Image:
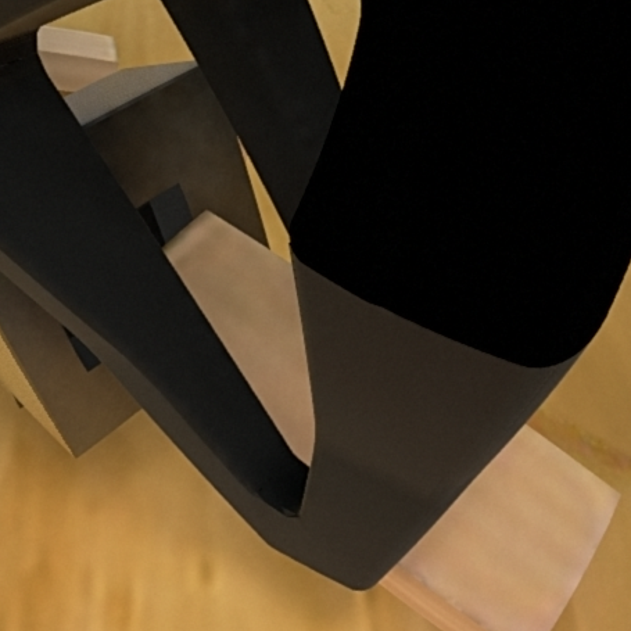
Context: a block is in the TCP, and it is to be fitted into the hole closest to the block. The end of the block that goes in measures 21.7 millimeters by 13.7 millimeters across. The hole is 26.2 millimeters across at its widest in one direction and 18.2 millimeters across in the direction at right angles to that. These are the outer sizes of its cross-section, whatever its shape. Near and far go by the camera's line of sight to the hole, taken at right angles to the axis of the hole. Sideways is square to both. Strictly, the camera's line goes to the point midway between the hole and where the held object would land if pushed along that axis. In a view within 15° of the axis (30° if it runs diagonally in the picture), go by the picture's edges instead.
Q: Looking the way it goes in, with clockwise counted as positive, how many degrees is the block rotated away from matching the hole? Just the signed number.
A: -8
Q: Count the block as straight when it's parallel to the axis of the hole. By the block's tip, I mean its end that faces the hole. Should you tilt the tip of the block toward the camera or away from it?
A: away
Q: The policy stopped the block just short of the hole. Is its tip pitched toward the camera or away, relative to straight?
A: Its tip is pitched toward the camera.
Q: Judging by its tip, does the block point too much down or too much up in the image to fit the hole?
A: up
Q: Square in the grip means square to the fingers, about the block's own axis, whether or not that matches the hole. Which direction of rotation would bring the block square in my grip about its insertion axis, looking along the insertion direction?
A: Clockwise
